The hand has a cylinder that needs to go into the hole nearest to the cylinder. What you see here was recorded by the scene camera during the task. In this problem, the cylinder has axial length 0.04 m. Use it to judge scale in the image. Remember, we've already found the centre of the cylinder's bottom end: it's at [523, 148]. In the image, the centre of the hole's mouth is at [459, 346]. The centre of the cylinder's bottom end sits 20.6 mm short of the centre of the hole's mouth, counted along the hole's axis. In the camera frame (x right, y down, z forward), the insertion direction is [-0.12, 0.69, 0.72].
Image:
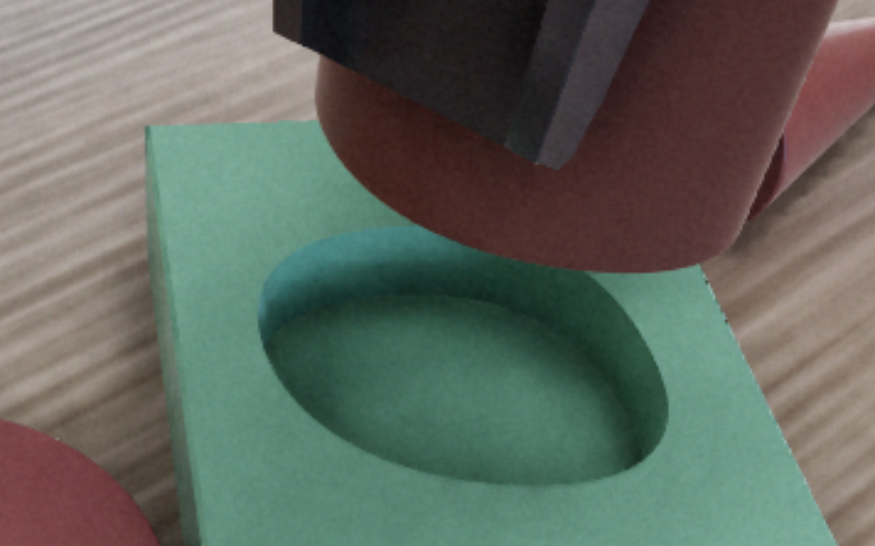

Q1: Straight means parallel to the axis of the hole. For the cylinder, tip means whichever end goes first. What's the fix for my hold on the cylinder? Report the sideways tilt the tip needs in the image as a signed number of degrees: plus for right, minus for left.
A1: 3°
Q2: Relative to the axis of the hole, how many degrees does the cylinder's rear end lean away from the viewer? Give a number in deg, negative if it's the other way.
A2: -2
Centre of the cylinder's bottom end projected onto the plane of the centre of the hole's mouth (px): [489, 310]
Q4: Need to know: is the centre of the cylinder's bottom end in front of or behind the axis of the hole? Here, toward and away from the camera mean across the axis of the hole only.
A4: Behind
